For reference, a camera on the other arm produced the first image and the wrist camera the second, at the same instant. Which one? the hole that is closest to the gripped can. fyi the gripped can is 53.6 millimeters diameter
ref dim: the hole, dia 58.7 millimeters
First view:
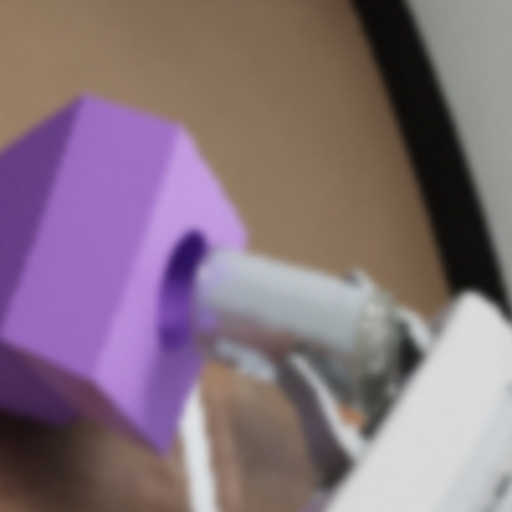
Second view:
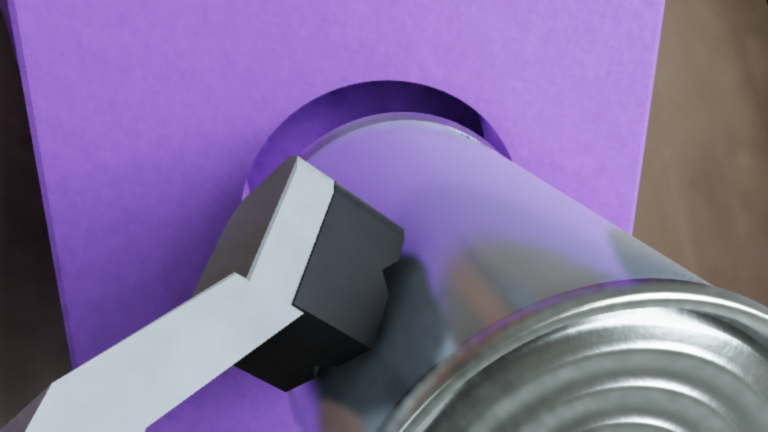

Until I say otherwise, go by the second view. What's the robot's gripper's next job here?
Swing the gripped can's tail end 7° left and 5° away from the camera, pivoting on its leading end. Then push it straight in.

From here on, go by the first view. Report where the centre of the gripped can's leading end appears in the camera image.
(213, 303)

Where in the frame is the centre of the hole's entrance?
(183, 291)

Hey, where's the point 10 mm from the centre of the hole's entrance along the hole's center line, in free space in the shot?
(201, 299)

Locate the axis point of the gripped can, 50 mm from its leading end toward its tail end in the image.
(306, 331)

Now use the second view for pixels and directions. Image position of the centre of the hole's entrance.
(382, 217)

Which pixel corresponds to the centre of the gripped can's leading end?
(396, 250)

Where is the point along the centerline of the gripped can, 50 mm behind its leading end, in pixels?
(481, 370)

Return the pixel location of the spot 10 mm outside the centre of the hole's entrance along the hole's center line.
(388, 238)

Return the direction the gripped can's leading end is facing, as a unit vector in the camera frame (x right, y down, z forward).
[-0.22, -0.28, 0.93]

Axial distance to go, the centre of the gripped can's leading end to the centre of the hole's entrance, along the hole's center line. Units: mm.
16.8 mm

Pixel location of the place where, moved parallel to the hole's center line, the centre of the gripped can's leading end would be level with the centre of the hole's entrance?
(385, 214)

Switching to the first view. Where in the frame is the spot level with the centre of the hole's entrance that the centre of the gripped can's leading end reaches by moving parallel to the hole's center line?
(183, 290)
